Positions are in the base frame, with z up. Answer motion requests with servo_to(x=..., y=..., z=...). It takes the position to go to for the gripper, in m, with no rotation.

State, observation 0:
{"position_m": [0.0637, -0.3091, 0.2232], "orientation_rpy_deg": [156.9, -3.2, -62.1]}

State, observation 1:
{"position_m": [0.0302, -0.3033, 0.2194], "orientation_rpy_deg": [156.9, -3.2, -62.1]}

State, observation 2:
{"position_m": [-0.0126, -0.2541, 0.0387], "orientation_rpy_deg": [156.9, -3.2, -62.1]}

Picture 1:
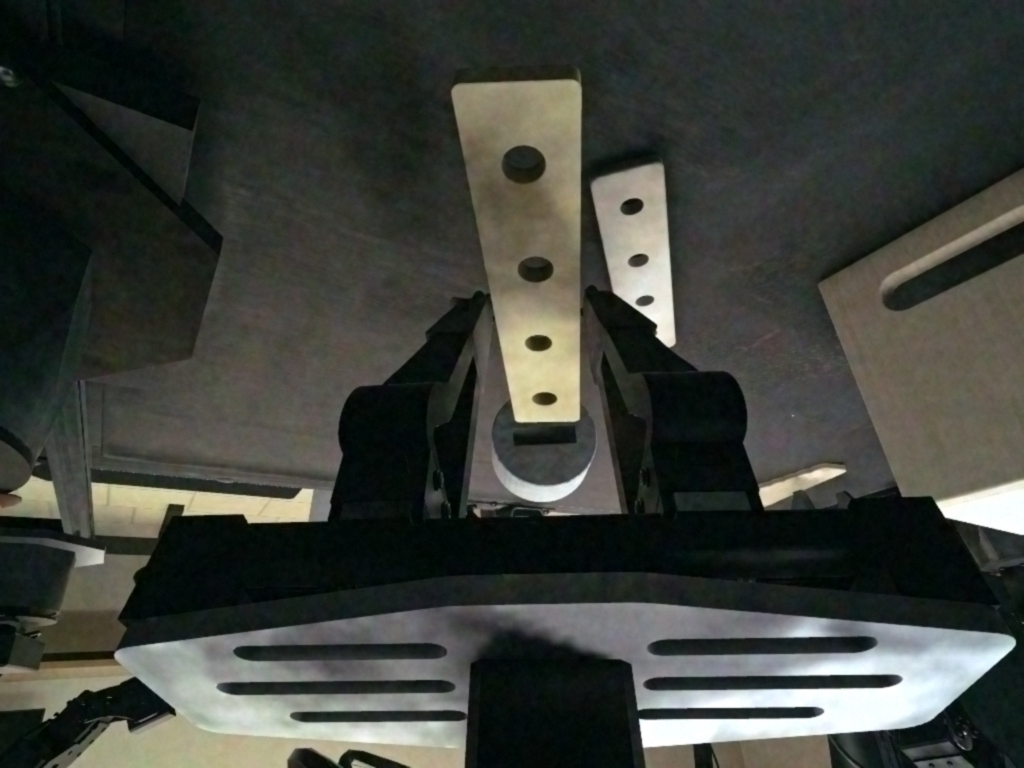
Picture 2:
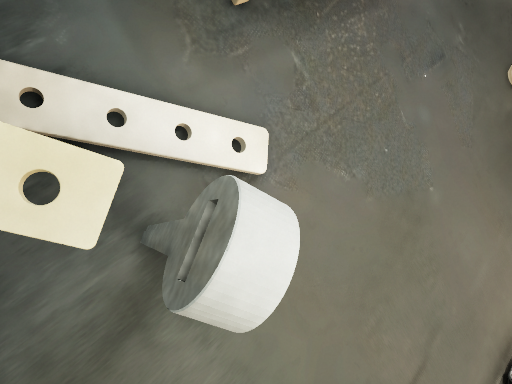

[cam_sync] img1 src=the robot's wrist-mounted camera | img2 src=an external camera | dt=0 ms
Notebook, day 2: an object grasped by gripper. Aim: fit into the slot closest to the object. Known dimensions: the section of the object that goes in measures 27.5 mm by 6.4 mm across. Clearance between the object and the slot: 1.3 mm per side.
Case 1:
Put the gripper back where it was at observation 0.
servo_to(x=0.0637, y=-0.3091, z=0.2232)
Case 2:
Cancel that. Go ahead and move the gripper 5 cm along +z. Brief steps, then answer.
Now at [-0.0126, -0.2541, 0.0387]
Move by [0.0000, 0.0000, 0.0500]
x: -0.0126 + 0.0000 = -0.0126
y: -0.2541 + 0.0000 = -0.2541
z: 0.0387 + 0.0500 = 0.0887
Final answer: servo_to(x=-0.0126, y=-0.2541, z=0.0887)
